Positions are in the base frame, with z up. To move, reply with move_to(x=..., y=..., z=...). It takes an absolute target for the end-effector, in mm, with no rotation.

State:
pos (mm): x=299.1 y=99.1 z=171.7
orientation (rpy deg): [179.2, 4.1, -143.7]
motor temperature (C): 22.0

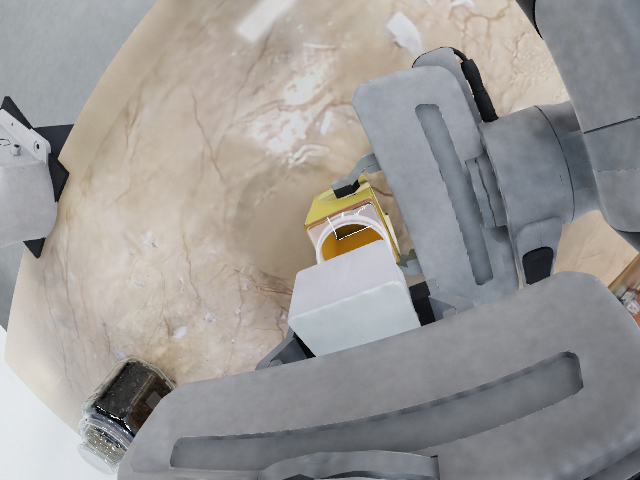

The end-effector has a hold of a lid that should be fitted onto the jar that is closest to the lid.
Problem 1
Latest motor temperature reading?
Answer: 22.0 C
